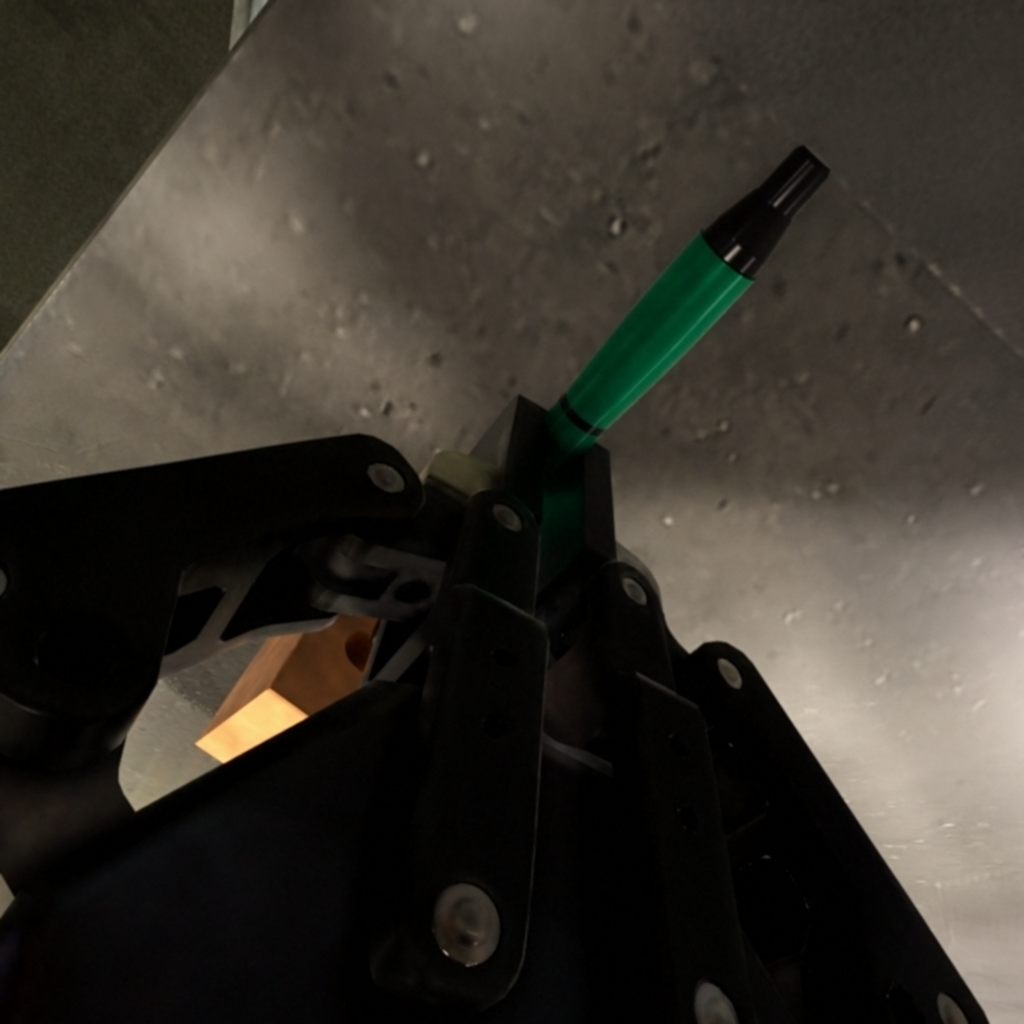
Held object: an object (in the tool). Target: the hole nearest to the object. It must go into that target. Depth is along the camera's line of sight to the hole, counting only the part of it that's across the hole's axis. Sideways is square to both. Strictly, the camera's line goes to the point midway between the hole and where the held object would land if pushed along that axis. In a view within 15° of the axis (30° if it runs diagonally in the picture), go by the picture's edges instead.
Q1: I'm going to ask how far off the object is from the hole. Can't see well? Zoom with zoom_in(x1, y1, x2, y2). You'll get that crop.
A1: zoom_in(310, 590, 410, 690)
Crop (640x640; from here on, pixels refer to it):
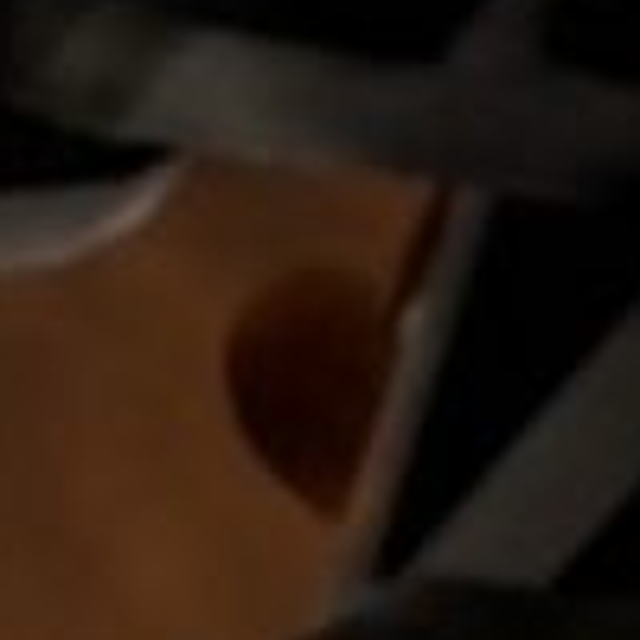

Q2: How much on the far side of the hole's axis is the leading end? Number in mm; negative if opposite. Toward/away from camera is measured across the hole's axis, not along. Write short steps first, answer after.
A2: Leading end at (416,329), hole at (342,395)
Gap along the axis ≈ 2.5 mm
Pushed straight in, it lands at (381,353)
Its miss has a component of 56.4 px farther from the camera
Scale that way ≈ 19.74 px/mm
Offset = 56.4 / 19.74 = 2.9 mm
Answer: 2.9

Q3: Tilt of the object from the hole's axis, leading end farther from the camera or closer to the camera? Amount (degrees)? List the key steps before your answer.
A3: Leading end at (416,329)
10 mm back along its center line: (531,203)
If it were straight, that would be at (560,227)
The difference has a component of 7.7 px closer to the camera
At about 19.3 px/mm, that's 7.7 / 19.3 = 0.4 mm
Its back end leans asin(0.4 / 10) = 2° that way, so its leading end points farther from the camera
Answer: farther, 2°

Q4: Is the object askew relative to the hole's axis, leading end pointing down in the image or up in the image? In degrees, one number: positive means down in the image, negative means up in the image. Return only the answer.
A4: 8

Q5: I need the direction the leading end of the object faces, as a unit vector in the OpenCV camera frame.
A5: [-0.55, 0.59, 0.59]

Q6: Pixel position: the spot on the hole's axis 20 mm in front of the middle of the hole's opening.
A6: (635,188)

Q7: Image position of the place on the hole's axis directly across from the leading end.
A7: (376,370)
